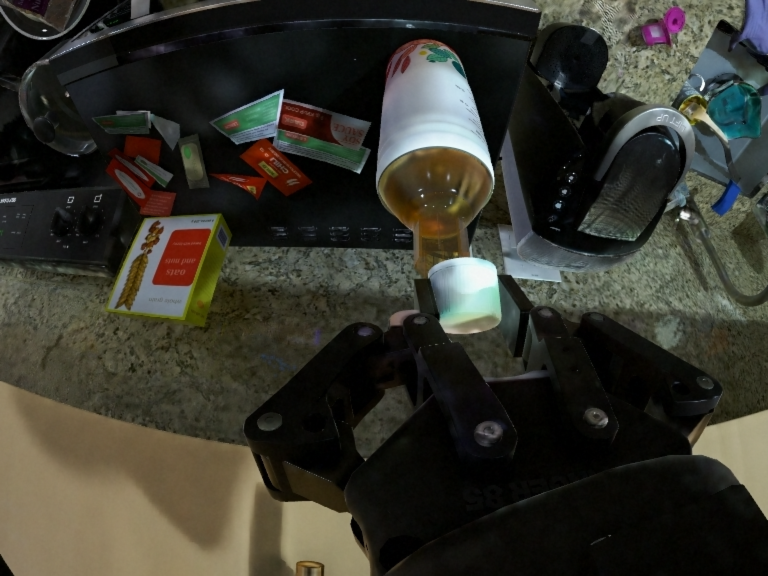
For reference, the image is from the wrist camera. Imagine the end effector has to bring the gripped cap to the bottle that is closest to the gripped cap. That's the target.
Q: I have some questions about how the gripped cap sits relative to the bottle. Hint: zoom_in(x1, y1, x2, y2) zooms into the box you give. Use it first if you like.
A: zoom_in(380, 210, 540, 370)
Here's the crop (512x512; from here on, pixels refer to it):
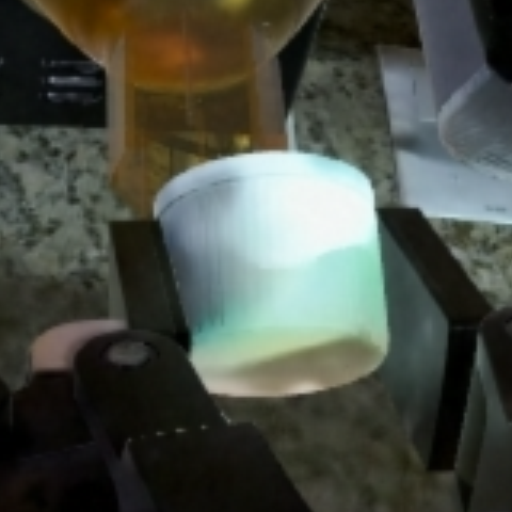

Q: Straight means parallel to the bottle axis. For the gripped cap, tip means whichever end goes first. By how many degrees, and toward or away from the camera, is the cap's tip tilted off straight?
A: 6.3 degrees, toward the camera.

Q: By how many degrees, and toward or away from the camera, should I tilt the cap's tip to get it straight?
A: 6.3 degrees, away from the camera.

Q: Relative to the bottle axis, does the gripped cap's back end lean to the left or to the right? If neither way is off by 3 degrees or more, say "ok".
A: ok

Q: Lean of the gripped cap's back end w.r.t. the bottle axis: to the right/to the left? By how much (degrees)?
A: 1.4 degrees left

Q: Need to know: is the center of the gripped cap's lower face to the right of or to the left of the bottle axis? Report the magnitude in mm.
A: 9 mm right
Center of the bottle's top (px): (199,179)
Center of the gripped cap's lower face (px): (263,202)
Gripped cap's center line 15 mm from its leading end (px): (269,300)
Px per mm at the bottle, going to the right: 6.9
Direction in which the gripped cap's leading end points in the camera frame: [0.03, -0.91, 0.41]
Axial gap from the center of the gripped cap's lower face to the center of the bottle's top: 5 mm
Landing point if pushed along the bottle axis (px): (260,175)
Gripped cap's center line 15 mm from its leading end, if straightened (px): (271,294)
